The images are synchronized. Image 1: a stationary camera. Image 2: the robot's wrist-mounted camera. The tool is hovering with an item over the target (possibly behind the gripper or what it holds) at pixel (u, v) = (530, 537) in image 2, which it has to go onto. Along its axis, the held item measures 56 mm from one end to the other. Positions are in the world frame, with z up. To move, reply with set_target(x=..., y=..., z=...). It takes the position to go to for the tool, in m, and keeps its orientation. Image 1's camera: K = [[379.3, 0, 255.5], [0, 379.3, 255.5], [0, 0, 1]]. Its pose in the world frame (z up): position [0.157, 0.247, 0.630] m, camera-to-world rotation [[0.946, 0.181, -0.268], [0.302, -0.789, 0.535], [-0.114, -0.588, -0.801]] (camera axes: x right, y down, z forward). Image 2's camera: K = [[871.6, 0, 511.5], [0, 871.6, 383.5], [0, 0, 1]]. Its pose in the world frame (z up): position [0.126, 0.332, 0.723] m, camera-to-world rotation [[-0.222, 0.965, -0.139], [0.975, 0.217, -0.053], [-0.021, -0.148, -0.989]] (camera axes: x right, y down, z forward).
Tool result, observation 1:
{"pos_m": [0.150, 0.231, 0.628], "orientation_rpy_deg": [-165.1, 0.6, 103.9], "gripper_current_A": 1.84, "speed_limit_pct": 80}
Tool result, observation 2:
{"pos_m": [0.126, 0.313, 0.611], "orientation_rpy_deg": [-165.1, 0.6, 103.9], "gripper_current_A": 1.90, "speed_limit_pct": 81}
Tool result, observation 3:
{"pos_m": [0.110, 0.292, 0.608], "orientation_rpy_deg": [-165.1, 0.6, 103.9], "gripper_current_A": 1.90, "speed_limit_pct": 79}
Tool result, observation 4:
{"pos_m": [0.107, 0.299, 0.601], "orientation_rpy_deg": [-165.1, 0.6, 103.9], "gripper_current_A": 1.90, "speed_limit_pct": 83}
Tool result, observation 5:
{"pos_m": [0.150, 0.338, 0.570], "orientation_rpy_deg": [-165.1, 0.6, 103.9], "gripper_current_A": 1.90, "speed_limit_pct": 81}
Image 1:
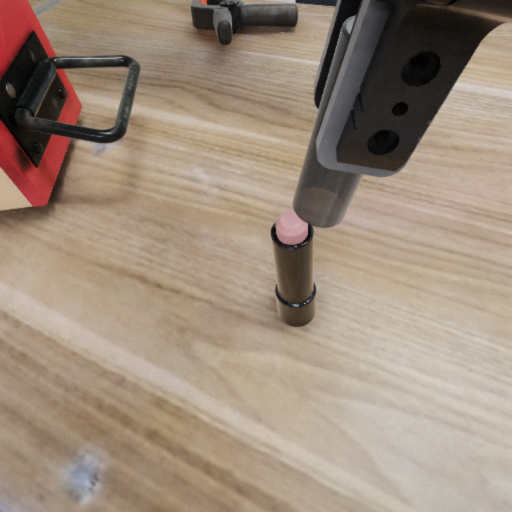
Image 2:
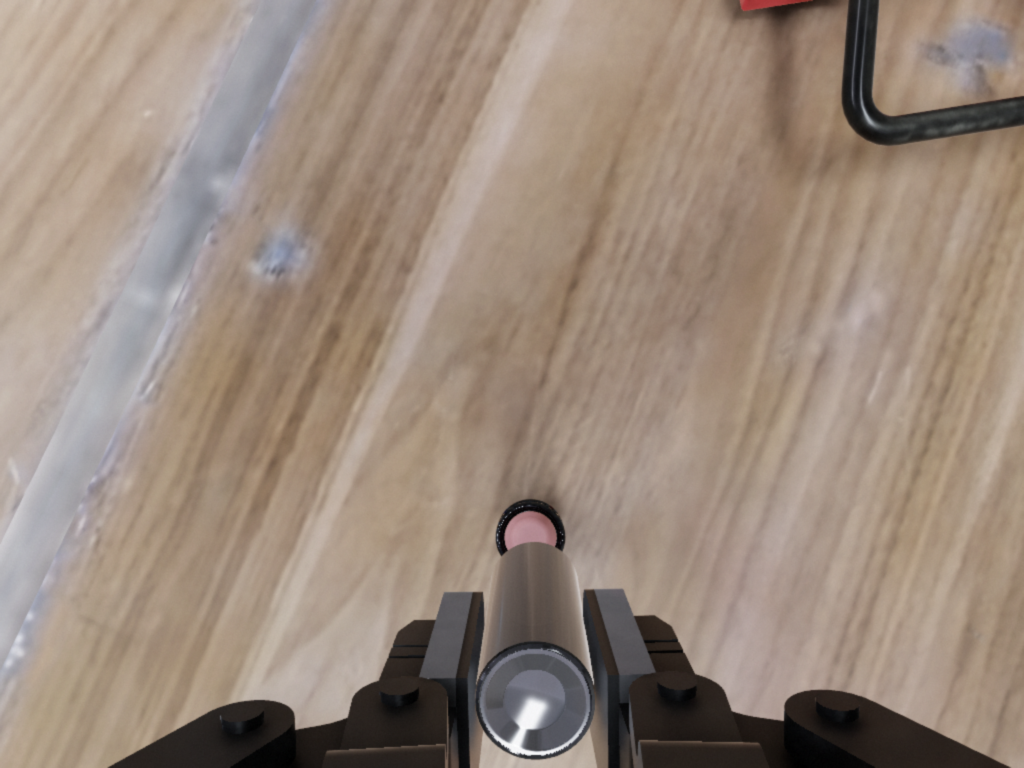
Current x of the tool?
0.150
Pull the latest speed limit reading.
81%
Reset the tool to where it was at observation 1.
set_target(x=0.150, y=0.231, z=0.628)
